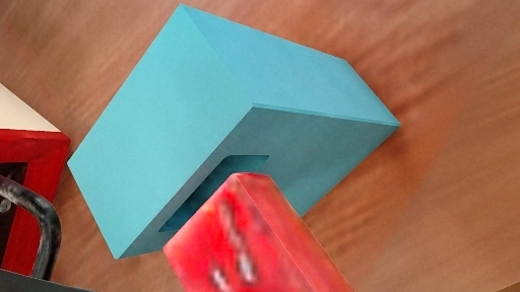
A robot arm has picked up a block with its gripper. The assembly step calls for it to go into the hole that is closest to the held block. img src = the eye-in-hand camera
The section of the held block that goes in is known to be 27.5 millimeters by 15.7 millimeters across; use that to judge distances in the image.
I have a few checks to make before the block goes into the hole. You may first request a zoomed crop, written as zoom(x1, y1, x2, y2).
zoom(80, 92, 280, 292)
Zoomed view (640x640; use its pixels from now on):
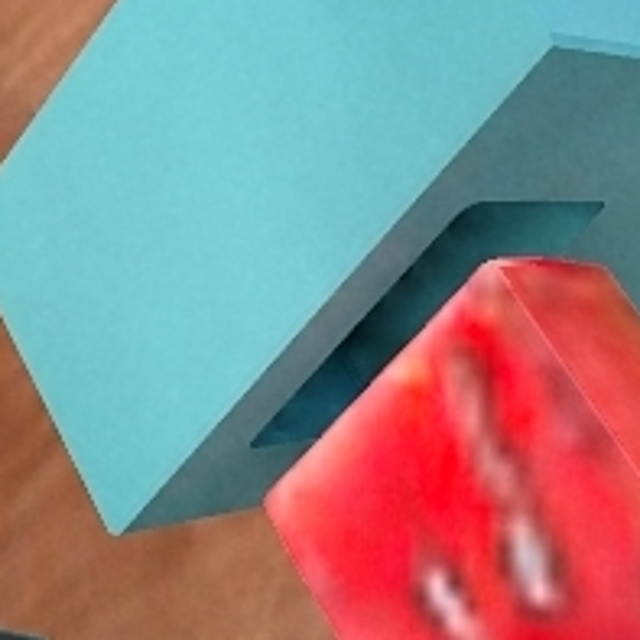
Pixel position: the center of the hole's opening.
[427, 325]
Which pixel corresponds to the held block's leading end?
[431, 376]
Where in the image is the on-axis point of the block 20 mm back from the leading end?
[577, 601]
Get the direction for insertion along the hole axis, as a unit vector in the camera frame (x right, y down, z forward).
[-0.53, -0.75, 0.40]
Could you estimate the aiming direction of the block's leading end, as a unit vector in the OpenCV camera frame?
[-0.54, -0.72, 0.43]
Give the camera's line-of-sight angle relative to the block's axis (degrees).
67°
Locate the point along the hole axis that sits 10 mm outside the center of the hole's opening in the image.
[495, 433]
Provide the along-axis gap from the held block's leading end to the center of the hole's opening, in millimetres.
3.8 mm
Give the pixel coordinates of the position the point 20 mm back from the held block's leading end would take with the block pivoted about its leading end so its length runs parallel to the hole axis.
[574, 607]
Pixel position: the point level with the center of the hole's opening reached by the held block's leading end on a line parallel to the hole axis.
[406, 336]
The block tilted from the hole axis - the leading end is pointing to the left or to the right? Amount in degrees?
left, 1°
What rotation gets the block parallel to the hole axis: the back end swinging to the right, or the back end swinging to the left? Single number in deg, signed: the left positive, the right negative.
+1
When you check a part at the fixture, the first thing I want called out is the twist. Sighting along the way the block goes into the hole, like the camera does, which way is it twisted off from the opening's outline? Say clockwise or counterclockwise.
clockwise
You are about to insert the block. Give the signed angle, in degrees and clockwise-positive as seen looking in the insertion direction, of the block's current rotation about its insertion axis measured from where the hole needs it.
+5°
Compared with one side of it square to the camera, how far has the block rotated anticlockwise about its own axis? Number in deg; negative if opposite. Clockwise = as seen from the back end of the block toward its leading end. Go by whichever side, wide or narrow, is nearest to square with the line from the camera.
+31
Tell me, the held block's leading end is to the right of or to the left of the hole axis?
left
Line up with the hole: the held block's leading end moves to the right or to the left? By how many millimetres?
right, 1.8 mm
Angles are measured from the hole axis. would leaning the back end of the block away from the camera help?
yes
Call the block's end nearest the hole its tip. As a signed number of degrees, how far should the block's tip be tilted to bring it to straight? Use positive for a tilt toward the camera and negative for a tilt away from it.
+2°
